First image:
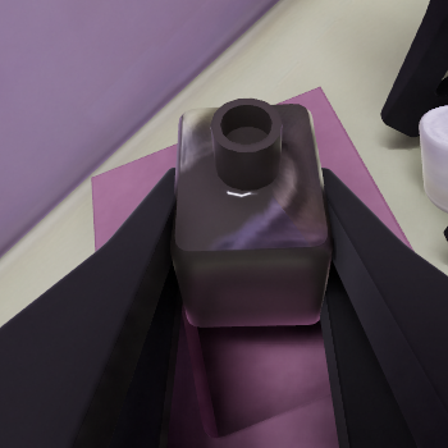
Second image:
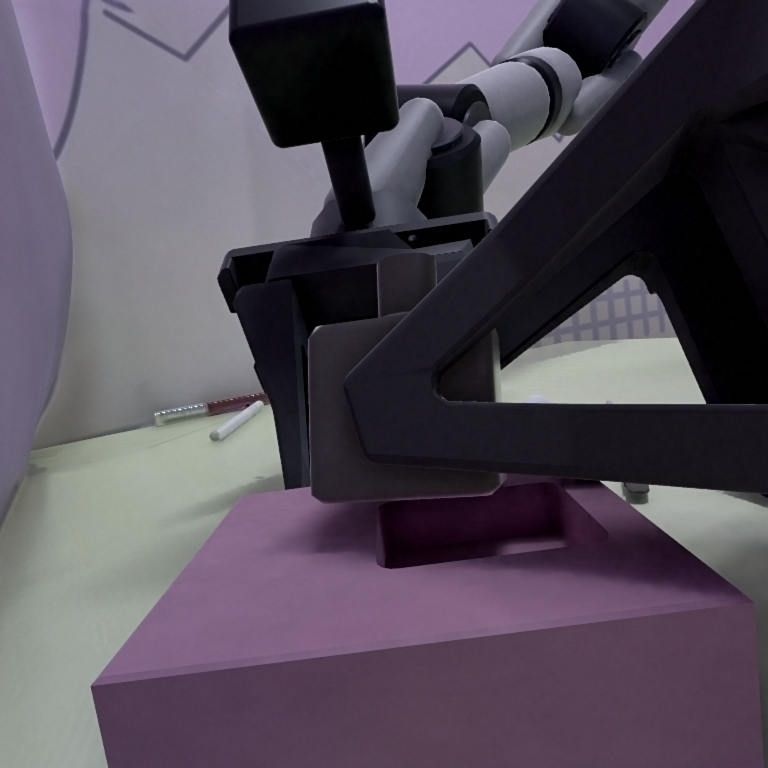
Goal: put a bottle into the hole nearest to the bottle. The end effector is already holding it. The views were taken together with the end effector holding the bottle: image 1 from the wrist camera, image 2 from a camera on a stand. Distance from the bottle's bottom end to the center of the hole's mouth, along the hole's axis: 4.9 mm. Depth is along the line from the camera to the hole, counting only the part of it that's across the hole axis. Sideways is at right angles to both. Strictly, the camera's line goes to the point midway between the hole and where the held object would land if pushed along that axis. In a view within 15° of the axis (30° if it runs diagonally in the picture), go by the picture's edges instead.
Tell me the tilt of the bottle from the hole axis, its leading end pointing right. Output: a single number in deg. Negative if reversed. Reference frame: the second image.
-3
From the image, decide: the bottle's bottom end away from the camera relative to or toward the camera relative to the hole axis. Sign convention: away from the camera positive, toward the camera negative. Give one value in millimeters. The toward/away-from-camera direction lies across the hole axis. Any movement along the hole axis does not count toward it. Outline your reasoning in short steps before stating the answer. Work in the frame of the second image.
The second image: leading end at (416, 494), hole at (478, 519)
The first image: leading end at (250, 250), hole at (257, 312)
Let g be the gap along the axis, d the offset away from the second image's camera, and s the offset to the right in the second image
s ≈ -10.5 mm
In the second image it looks 5.2 mm out along the axis: 0.93 g + 0.36 d + 0.02 s = 5.2
In the first image it looks 5.6 mm across the axis (right is positive): 0.95 d - 0.32 s = 5.6
Solving: g = 4.9 mm, d = 2.4 mm
So: +2.4
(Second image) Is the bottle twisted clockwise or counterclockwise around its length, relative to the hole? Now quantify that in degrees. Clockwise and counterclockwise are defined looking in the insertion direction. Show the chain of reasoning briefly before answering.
Across its leading end, its midline runs from (333, 499) to (505, 490)
Matched to the hole, that would run from (328, 500) to (503, 489)
So it's rolled about 13° clockwise
So: 13° clockwise
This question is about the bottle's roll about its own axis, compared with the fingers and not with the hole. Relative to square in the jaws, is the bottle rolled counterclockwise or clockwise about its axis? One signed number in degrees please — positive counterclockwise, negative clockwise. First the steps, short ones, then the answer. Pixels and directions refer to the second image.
Across its leading end, its midline runs from (333, 499) to (505, 490)
Square in the fingers, that would run from (334, 499) to (505, 490)
So it's rolled about 1° counterclockwise
So: +1
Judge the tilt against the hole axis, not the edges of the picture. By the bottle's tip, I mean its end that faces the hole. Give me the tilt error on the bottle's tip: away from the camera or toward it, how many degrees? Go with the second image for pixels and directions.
Toward the camera, 15°
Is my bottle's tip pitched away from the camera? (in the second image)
No.
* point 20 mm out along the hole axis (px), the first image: (229, 267)
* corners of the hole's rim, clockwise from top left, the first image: (172, 259), (297, 210), (366, 381), (205, 443)
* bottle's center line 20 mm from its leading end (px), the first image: (251, 197)
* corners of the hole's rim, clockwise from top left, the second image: (377, 503), (555, 480), (616, 540), (374, 571)
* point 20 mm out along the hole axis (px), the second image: (465, 408)
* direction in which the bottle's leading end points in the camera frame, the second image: [0.07, 0.99, -0.14]
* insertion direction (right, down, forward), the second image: [0.14, 0.98, 0.12]
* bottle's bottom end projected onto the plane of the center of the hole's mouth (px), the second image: (419, 520)
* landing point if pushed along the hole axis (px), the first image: (256, 261)
